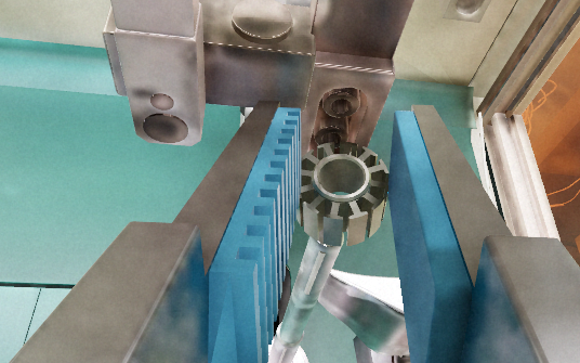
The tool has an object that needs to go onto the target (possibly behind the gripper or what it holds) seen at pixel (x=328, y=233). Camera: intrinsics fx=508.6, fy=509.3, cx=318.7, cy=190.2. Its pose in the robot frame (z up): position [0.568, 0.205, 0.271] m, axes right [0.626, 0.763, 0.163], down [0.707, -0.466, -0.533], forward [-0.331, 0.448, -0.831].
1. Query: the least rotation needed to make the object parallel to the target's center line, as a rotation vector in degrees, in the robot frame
[-6, 8, 0]
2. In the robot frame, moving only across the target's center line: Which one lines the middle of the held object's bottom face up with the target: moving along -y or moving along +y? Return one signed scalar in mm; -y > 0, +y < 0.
0.0
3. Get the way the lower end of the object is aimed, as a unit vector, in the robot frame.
[0.14, 0.10, -0.99]
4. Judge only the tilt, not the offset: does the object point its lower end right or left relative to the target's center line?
Right
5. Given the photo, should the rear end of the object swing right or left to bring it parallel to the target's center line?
Right
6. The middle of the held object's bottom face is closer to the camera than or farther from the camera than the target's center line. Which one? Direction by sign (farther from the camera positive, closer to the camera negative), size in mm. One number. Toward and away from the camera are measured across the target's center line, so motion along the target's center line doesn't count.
-0.2
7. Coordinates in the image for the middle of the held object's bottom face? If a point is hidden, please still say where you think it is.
(339,209)
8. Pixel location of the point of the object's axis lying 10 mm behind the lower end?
(341,179)
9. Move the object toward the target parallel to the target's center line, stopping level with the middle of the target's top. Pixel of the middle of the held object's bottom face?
(329,234)
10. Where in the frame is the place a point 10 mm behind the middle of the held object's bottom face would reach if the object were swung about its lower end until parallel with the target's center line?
(350,182)
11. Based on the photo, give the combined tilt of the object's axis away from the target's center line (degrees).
9.9
